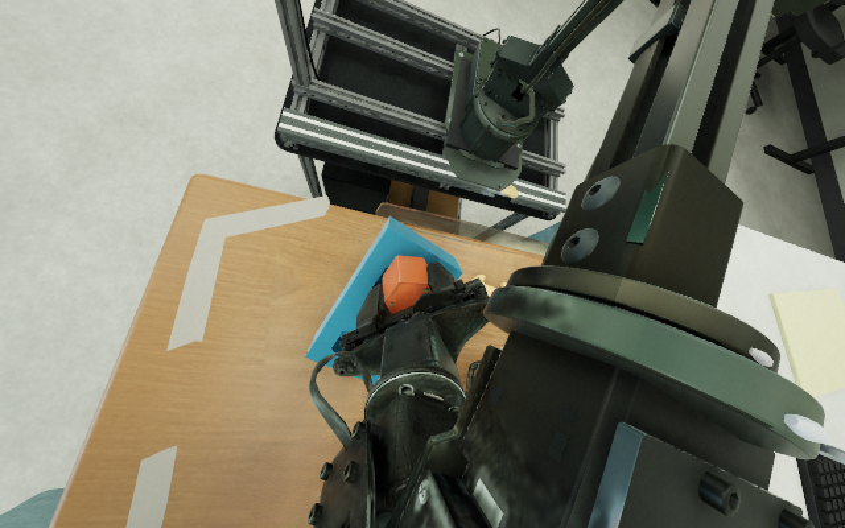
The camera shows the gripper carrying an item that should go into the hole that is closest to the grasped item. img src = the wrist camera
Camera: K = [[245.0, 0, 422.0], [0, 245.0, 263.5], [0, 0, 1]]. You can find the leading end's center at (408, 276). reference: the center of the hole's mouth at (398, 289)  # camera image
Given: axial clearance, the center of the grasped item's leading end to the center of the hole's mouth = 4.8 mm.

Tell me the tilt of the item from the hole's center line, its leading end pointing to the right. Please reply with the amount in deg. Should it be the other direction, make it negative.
-3

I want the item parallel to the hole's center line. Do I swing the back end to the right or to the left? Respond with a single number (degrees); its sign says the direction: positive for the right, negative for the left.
-3

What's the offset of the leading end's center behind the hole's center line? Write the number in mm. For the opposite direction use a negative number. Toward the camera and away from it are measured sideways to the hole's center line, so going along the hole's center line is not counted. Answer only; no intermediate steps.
-15.3
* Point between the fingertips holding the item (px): (410, 285)
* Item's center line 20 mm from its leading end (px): (410, 289)
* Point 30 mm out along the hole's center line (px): (398, 308)
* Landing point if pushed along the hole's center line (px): (408, 273)
